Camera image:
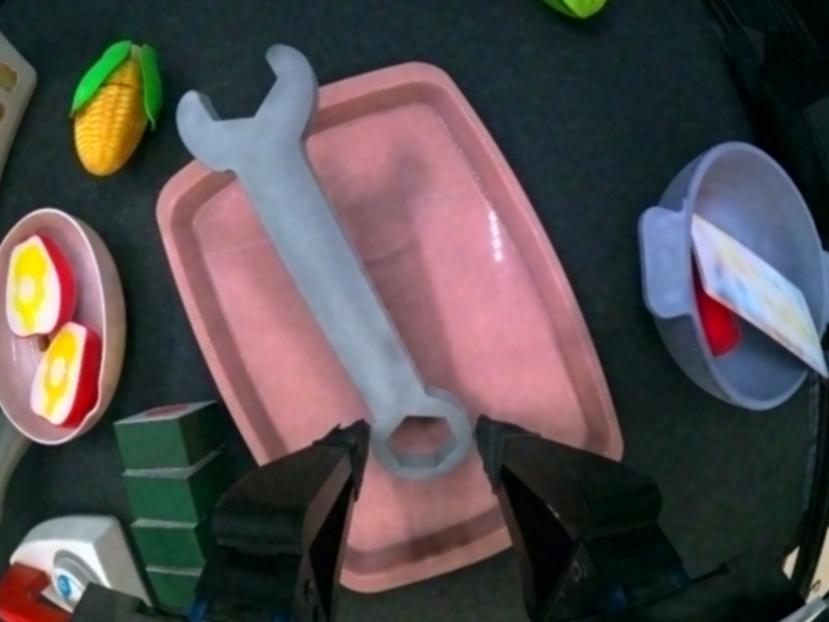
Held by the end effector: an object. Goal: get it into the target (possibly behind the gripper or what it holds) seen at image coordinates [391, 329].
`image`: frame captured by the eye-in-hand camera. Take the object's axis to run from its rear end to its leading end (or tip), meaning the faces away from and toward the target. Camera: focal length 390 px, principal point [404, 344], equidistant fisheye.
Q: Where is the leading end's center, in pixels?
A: [337, 287]
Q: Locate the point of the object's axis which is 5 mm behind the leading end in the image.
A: [336, 291]
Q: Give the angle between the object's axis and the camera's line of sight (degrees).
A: 16°
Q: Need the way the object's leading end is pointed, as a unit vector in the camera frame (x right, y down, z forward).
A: [-0.05, -0.38, 0.92]
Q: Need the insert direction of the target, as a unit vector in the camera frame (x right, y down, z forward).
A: [-0.03, -0.04, 1.00]
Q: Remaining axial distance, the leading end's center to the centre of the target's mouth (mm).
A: Hard to tell from nearly end-on: about 21 to 37 mm. A look from the side would settle it.
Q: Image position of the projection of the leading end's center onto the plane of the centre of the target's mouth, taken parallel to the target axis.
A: [347, 294]
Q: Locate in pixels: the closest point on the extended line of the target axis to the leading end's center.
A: [391, 329]
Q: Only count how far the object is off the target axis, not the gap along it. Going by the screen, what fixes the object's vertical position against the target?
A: Bring it lower
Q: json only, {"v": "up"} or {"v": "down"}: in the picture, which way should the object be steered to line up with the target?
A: {"v": "down"}
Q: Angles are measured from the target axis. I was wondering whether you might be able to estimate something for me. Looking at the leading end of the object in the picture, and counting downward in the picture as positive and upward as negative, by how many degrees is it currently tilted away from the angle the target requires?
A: -20°
